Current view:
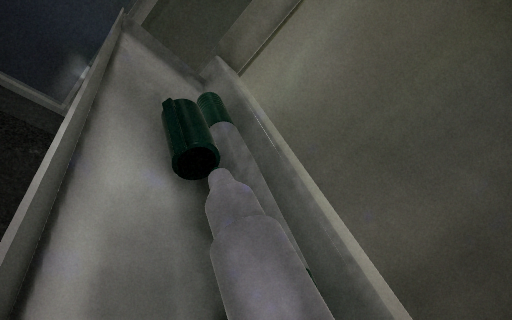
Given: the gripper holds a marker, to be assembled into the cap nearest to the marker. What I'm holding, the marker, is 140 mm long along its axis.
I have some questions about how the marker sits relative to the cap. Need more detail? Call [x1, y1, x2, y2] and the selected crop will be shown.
[110, 70, 320, 280]
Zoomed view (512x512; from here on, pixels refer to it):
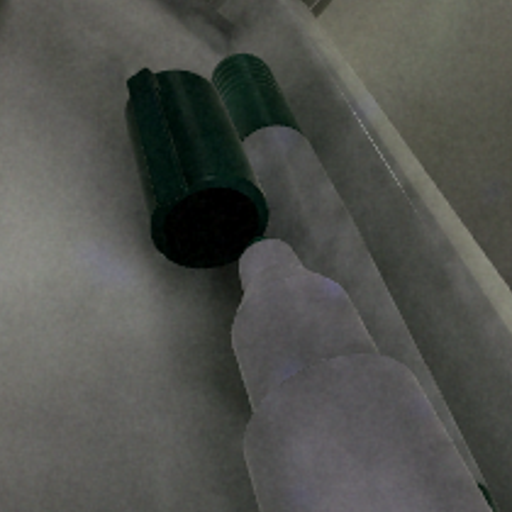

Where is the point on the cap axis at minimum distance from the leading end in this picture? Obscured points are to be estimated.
(232, 286)

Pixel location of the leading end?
(258, 243)

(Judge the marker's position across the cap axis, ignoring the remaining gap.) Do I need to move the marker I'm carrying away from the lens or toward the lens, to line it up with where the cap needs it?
I need to move it away from the lens.

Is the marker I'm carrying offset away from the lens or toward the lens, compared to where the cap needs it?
It's offset toward the lens.

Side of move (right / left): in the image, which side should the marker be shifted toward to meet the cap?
Left

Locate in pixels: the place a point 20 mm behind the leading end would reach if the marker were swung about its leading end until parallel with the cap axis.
(305, 362)

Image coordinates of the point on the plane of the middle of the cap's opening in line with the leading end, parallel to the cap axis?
(235, 184)

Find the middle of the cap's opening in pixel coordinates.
(212, 226)

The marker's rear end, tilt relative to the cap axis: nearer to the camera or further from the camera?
Nearer

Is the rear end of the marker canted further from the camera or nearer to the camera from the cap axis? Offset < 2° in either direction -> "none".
Nearer
